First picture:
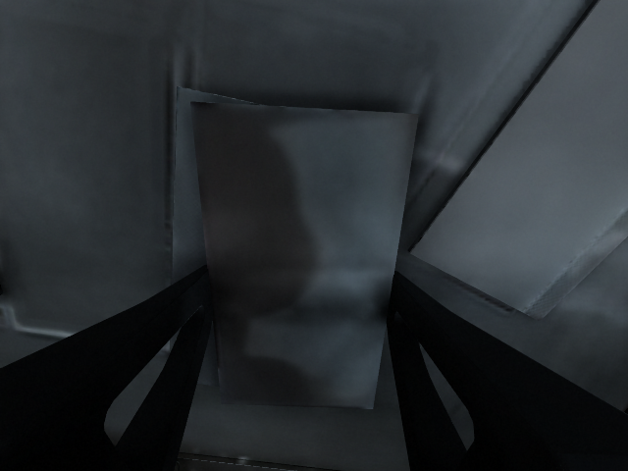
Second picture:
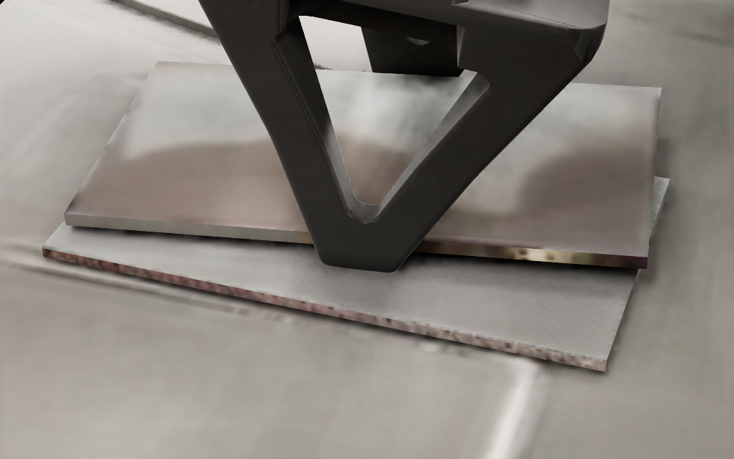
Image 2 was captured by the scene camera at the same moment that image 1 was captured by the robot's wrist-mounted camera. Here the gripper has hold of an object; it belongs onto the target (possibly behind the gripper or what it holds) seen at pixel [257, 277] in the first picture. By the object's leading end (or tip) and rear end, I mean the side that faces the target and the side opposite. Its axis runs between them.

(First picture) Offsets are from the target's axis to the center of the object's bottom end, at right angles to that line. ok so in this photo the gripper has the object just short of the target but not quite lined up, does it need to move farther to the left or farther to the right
farther to the left
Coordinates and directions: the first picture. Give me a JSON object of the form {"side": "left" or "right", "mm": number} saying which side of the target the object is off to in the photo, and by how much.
{"side": "right", "mm": 16}
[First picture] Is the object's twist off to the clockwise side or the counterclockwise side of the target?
counterclockwise
